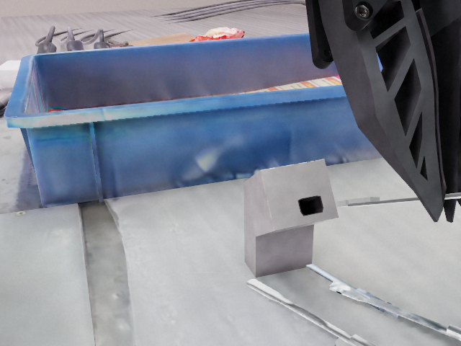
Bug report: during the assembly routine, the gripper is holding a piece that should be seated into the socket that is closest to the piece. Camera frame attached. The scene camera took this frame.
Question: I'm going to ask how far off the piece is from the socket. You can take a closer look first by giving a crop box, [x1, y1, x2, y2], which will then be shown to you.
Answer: [270, 160, 380, 270]
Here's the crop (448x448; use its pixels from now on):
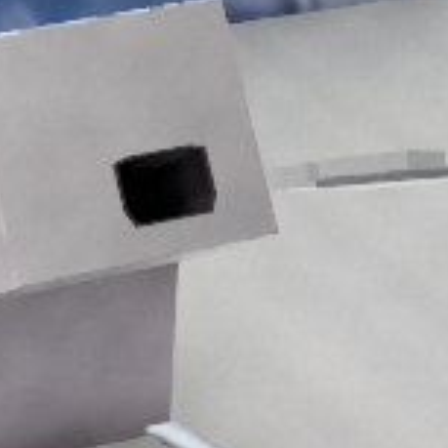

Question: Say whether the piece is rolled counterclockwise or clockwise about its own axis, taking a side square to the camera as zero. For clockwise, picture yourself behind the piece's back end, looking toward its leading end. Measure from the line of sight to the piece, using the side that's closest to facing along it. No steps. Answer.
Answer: Clockwise

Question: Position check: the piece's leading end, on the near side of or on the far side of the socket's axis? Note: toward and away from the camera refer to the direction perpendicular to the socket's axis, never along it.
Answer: Far side

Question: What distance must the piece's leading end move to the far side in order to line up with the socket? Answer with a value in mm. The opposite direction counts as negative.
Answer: -3.3

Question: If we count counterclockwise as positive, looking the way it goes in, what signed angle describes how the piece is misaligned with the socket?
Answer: -12°

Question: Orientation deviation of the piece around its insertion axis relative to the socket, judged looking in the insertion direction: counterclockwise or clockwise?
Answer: clockwise

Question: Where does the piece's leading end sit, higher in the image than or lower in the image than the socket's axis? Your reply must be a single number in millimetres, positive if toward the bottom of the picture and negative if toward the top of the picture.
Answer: 4.4

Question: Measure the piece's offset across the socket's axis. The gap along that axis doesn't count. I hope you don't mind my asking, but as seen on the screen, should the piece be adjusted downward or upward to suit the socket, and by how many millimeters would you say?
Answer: Upward, 4.4 mm

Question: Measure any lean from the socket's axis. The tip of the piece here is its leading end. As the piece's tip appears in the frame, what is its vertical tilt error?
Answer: Tip tilted up

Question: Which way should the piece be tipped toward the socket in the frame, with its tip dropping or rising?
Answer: dropping
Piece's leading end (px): (288,179)
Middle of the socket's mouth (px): (166,185)
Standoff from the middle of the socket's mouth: 27.2 mm
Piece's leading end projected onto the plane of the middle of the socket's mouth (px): (200,209)
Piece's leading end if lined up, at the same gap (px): (251,152)
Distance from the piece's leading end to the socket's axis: 5.5 mm
